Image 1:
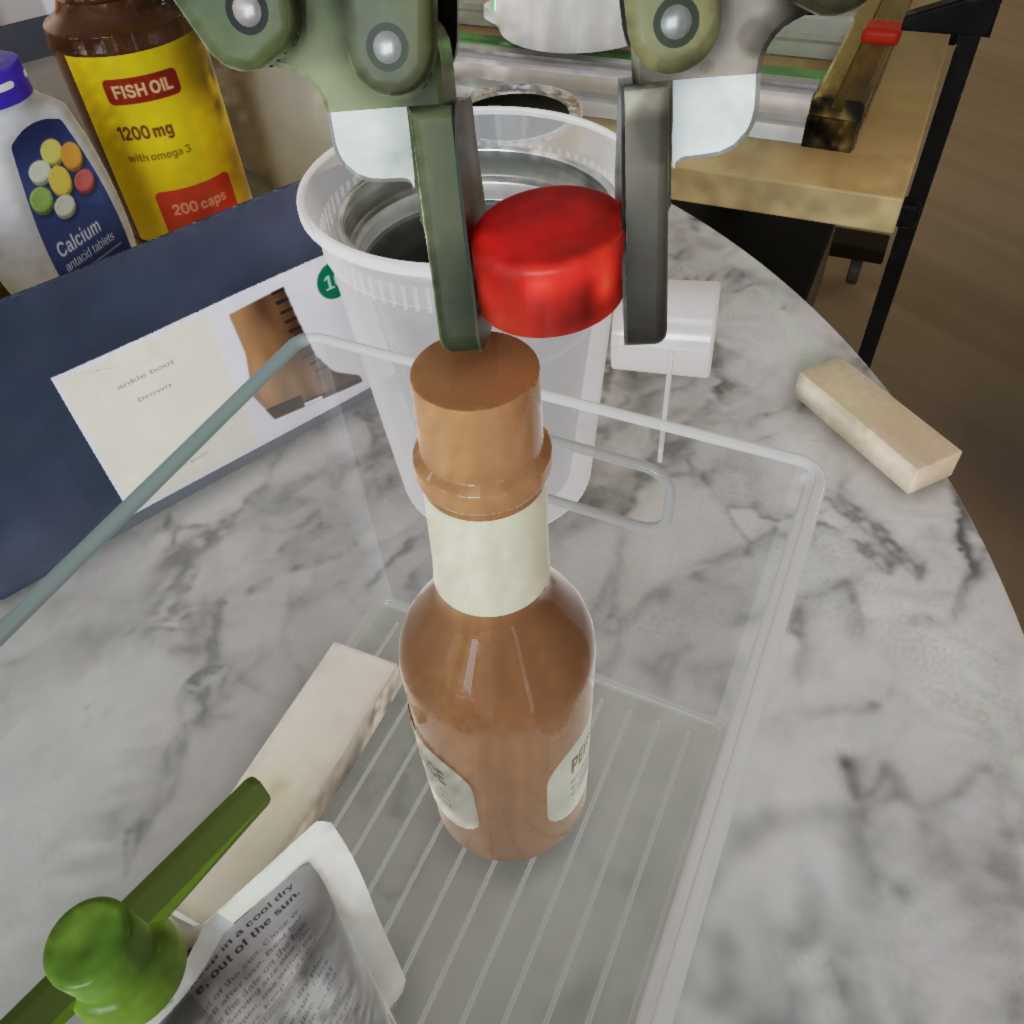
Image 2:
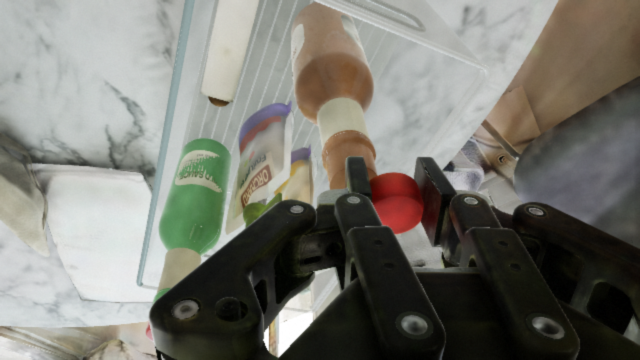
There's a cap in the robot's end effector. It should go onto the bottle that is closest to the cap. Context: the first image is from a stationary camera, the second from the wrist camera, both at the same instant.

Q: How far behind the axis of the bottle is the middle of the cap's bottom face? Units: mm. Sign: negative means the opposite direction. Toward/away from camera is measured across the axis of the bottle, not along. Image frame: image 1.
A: 4

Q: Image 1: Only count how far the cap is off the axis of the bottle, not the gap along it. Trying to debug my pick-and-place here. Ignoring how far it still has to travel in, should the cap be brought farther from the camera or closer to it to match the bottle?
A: Closer

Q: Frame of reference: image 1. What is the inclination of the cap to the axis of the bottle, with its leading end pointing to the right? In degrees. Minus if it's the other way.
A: 4

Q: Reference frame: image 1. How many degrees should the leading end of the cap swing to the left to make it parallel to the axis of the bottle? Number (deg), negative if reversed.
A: 4

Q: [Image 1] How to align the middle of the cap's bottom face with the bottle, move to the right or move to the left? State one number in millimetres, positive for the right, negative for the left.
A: -14

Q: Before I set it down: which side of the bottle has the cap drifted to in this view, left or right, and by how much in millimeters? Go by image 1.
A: Right, 14 millimeters
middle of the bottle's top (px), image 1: (474, 368)
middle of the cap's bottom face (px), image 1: (551, 291)
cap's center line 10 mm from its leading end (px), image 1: (545, 235)
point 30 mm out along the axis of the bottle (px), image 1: (455, 201)
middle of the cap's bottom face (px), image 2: (389, 194)
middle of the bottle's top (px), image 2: (354, 185)
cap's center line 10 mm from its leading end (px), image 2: (392, 211)
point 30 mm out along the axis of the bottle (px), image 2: (363, 236)
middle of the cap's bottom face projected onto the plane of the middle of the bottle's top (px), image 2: (384, 175)
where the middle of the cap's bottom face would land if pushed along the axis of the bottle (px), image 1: (552, 350)

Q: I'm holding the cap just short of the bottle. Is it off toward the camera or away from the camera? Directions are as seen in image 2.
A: It's off toward the camera.
